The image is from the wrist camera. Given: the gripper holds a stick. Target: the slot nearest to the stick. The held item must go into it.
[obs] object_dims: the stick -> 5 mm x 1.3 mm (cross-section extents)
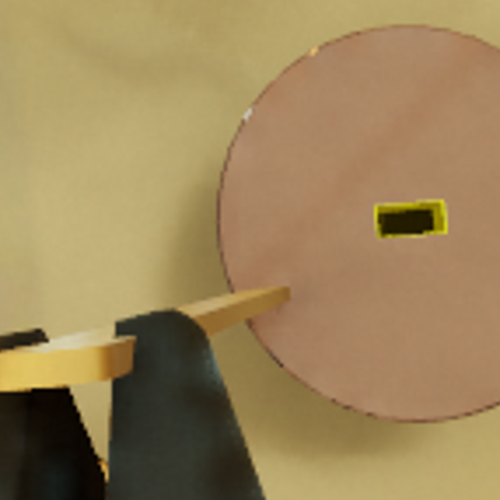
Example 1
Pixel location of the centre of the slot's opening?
[410, 219]
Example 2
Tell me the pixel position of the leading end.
[267, 294]
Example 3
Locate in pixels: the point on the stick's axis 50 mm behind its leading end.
[226, 308]
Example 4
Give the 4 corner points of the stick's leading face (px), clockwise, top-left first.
[244, 290], [288, 286], [290, 298], [245, 303]
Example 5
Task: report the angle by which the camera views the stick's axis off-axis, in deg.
4°
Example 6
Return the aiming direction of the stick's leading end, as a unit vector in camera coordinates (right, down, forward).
[0.13, 0.22, 0.97]
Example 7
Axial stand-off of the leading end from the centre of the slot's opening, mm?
Can't tell exactly from nearly end-on: about 0 to 10 mm. A look from the side would help.
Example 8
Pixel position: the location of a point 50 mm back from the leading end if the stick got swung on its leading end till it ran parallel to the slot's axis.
[235, 308]
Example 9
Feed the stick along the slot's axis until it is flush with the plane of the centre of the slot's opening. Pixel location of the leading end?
[267, 294]
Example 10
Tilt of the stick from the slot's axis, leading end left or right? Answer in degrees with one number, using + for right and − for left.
1
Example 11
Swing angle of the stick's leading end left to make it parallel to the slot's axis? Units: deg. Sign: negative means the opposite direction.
1
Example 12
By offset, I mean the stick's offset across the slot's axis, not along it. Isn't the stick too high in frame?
No
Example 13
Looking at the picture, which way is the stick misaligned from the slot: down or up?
Down
